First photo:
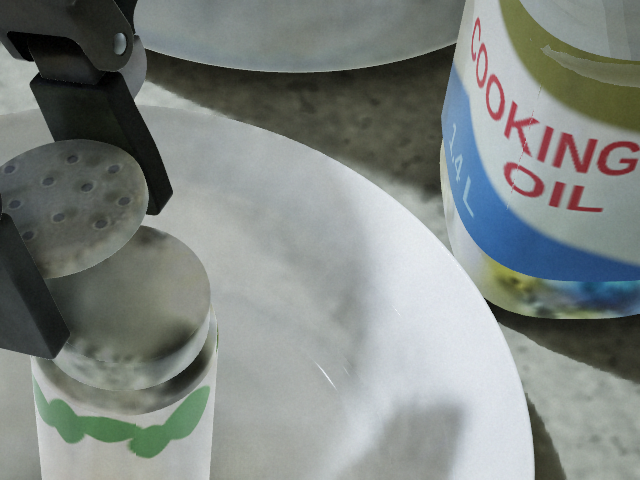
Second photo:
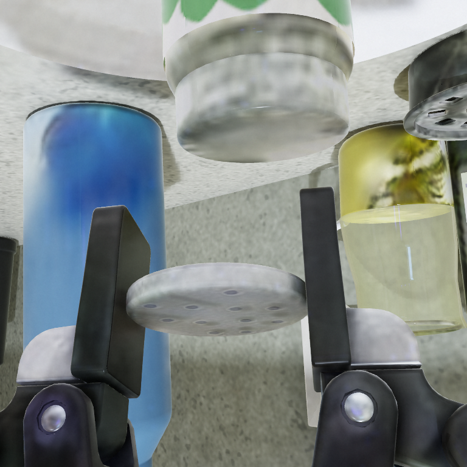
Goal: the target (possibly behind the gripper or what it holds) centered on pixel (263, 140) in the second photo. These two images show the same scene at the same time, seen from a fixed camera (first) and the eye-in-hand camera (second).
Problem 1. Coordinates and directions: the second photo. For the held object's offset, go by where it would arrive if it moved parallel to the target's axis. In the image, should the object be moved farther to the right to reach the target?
Yes
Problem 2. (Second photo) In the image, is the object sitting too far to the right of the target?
No
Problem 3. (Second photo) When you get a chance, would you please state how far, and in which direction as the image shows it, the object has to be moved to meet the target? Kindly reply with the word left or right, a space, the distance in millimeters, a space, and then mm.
right 12.1 mm
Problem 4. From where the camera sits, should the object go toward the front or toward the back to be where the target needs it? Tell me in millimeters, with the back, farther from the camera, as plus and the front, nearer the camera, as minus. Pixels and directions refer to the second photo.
+7.3 mm
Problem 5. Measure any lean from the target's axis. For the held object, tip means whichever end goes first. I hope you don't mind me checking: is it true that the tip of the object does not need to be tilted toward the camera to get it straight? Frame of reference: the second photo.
No
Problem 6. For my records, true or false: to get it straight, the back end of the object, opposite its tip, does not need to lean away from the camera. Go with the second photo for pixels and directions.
False
